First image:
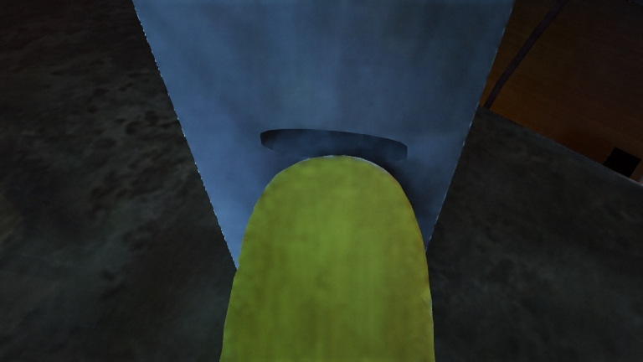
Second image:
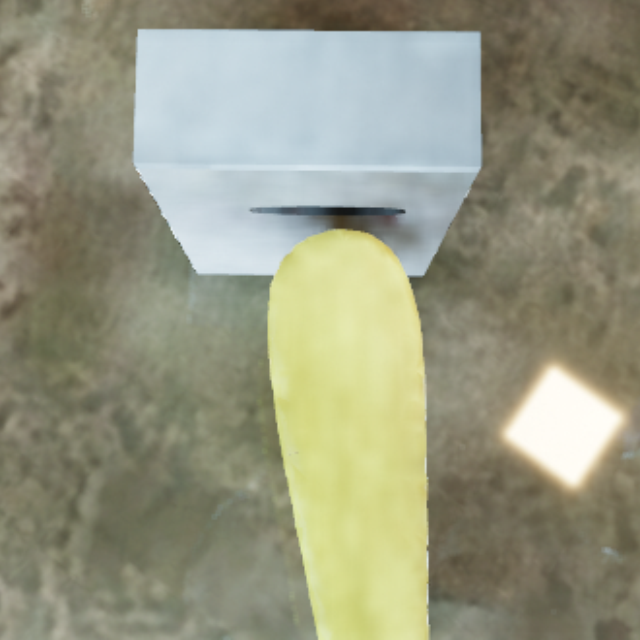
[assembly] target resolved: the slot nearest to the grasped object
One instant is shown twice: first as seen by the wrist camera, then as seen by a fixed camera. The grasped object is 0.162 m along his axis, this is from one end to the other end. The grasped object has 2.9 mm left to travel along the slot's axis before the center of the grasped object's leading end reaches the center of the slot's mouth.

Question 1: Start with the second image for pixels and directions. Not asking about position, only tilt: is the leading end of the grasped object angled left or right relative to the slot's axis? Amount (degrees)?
left, 8 degrees
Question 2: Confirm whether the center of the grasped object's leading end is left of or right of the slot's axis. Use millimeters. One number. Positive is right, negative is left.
0.7
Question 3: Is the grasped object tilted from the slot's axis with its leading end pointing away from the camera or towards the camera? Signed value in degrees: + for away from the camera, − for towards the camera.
-1
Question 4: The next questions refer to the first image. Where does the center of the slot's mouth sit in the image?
(332, 145)
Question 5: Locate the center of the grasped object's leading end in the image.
(334, 158)
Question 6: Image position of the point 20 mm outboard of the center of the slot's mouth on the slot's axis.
(308, 258)
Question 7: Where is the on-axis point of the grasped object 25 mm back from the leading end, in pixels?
(333, 328)
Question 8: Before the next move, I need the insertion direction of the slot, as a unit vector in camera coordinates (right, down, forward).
[0.16, -0.73, 0.66]
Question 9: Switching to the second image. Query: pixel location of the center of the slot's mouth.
(327, 211)
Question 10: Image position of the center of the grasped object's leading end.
(332, 230)
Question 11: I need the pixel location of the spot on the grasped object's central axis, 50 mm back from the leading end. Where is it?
(376, 575)
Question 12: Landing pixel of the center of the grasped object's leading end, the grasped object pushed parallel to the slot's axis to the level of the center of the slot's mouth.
(332, 210)
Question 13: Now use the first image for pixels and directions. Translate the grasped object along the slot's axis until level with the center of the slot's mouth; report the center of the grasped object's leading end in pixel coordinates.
(336, 145)
